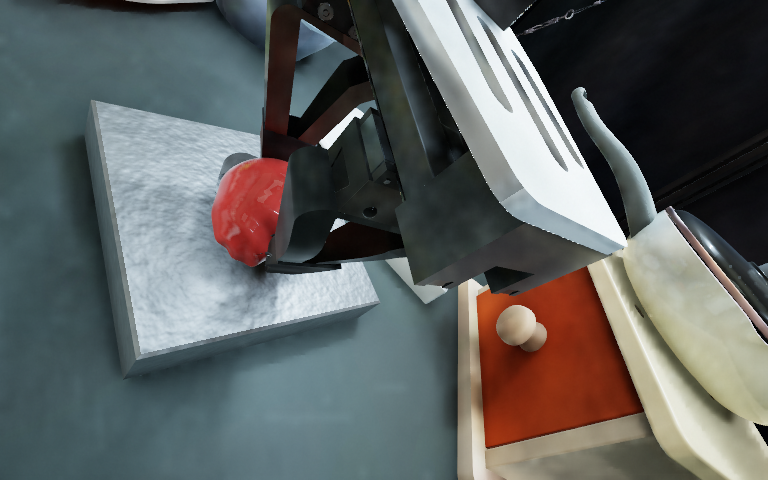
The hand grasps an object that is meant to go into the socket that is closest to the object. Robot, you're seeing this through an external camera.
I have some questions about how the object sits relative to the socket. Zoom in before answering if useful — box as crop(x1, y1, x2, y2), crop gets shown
crop(110, 140, 400, 430)
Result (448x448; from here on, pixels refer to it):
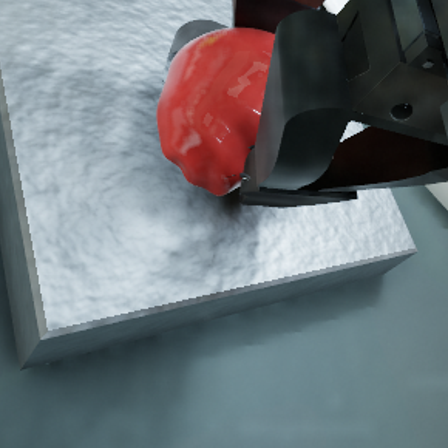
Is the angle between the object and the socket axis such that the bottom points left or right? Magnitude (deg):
6° left
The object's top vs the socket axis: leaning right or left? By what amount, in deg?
6° right
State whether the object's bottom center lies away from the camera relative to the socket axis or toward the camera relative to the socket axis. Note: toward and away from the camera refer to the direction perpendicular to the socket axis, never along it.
toward
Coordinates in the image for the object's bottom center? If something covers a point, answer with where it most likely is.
(243, 126)
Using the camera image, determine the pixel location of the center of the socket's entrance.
(245, 86)
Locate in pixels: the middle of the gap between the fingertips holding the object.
(249, 123)
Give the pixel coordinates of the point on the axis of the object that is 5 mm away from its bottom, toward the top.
(252, 117)
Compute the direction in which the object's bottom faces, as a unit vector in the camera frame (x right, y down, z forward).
[-0.70, 0.45, 0.56]
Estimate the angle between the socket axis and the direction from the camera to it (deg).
47
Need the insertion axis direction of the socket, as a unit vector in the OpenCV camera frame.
[-0.63, 0.52, 0.58]
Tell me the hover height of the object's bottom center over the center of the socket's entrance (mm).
8.5
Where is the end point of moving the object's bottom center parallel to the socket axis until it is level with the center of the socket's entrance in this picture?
(231, 141)
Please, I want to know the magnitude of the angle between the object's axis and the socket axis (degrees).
6
